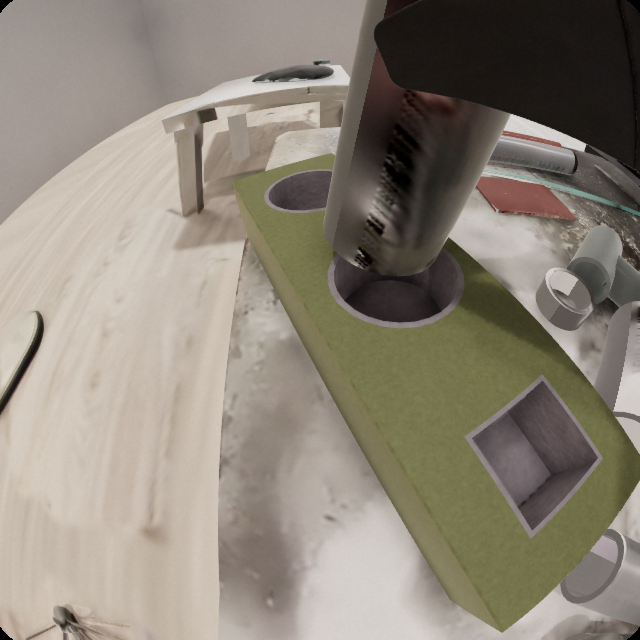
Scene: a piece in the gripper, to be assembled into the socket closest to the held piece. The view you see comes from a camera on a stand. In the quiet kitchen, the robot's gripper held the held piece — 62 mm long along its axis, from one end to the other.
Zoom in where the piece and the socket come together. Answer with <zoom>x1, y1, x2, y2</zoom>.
<zoom>250, 40, 580, 370</zoom>
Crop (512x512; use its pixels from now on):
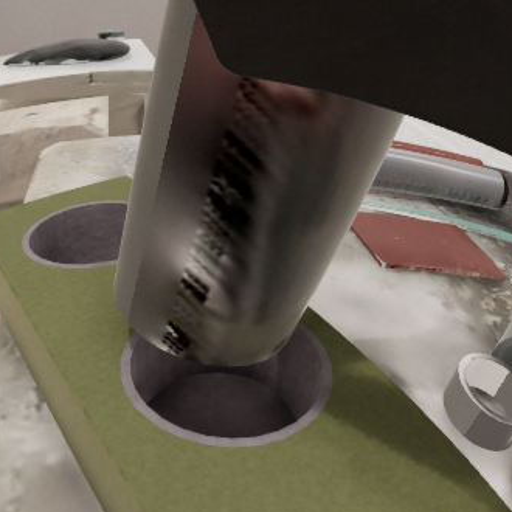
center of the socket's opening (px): [228, 360]
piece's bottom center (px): [206, 298]
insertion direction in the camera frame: [0.09, 0.61, 0.79]
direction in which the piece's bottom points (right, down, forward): [-0.13, 0.53, 0.84]
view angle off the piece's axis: 52°
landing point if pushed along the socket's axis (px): [204, 330]
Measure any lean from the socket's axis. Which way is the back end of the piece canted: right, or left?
It's canted right.
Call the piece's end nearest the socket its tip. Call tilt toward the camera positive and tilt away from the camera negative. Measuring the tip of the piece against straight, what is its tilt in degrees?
-2°
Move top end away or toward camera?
away
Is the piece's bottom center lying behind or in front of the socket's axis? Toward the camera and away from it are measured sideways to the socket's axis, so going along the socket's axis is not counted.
behind
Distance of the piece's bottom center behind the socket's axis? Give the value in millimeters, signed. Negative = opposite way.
7.8
